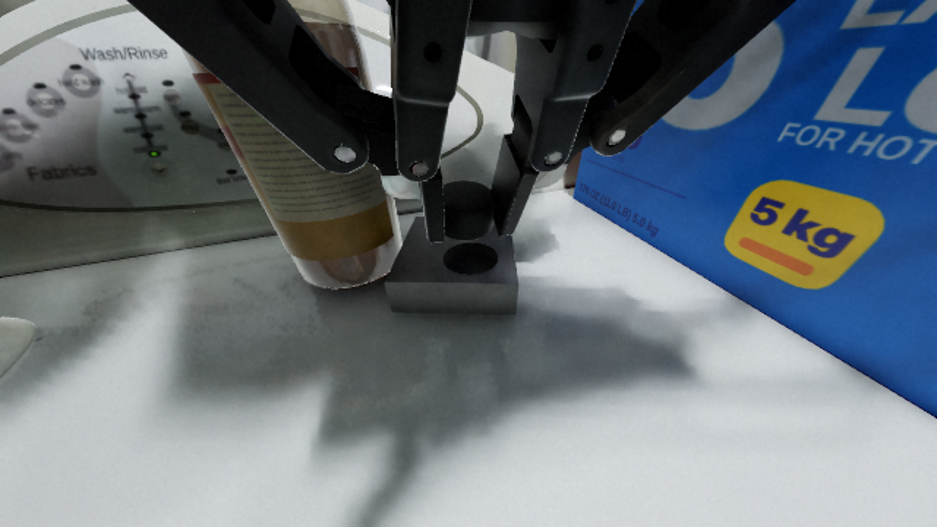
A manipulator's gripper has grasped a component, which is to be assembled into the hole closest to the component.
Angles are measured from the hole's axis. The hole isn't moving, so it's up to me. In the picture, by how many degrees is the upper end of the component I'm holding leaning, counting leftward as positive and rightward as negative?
-3.1°

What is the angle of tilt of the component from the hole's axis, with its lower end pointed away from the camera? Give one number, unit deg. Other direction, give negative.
8.6

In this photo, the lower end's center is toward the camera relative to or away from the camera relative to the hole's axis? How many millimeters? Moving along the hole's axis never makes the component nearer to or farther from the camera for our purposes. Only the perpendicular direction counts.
toward, 1.1 mm

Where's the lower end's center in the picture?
(464, 221)

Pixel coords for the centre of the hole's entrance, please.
(470, 257)

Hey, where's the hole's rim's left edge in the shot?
(442, 258)

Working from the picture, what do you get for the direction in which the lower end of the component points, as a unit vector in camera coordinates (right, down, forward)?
[-0.03, 0.71, 0.71]

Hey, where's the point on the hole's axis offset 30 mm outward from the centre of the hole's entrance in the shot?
(468, 205)

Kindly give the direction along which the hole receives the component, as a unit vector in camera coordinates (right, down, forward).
[0.03, 0.80, 0.59]

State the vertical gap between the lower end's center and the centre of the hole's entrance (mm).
22.1 mm

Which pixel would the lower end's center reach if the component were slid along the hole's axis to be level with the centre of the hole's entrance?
(465, 258)

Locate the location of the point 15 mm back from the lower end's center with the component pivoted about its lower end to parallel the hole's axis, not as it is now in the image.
(462, 192)
